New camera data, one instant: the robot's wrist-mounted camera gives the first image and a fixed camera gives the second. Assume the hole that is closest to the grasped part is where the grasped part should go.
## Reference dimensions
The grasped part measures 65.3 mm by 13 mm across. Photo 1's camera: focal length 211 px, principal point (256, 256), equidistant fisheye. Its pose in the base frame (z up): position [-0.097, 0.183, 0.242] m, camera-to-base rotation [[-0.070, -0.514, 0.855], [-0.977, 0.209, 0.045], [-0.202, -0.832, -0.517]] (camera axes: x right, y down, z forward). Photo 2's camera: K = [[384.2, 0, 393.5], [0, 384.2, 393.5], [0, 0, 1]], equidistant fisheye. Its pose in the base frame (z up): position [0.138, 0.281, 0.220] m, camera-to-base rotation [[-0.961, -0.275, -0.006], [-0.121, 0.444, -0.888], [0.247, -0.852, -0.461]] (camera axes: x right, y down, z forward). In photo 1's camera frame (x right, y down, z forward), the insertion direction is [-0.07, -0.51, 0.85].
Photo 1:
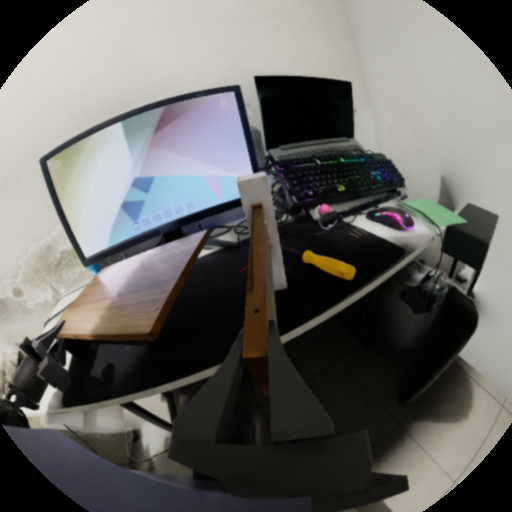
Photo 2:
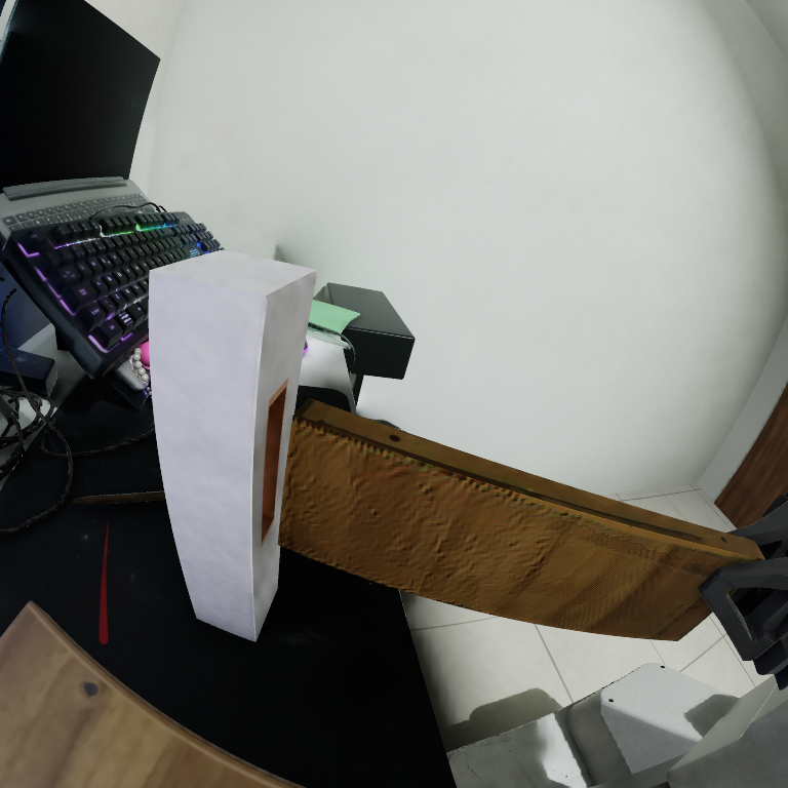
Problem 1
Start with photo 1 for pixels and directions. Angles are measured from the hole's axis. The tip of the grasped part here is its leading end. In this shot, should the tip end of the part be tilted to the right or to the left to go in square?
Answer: It should be tilted to the left.

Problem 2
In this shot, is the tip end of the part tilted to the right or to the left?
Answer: It's tilted to the right.

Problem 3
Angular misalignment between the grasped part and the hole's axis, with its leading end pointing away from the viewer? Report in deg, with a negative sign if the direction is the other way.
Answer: -1

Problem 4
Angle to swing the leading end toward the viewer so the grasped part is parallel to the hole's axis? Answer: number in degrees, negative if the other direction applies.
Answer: -1
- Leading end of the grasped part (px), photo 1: (262, 230)
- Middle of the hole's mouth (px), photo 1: (261, 228)
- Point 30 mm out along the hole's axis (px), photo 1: (263, 237)
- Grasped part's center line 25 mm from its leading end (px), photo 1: (262, 238)
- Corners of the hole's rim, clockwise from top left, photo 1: (251, 206), (262, 204), (270, 247), (260, 249)
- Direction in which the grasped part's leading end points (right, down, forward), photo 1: [0.01, -0.54, 0.84]
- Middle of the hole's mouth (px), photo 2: (271, 473)
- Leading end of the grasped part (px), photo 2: (290, 479)
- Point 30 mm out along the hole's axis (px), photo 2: (348, 497)
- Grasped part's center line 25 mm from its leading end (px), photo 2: (353, 504)
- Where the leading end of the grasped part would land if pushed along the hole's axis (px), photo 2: (271, 473)
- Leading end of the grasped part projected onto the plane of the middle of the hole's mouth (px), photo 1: (261, 228)

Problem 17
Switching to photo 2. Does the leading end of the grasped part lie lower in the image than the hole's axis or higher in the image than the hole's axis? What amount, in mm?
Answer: 0.0 mm
